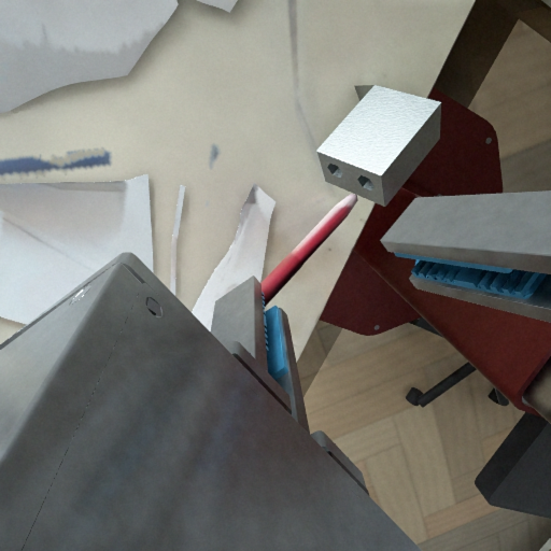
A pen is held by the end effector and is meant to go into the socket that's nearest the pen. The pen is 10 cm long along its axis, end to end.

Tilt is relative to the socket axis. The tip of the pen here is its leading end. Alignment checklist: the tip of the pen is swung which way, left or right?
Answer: right
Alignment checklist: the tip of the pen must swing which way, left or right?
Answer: left
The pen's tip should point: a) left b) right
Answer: a
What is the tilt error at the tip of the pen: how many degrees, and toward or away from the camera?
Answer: 5° away from the camera
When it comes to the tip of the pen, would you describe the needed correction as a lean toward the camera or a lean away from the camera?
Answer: Toward
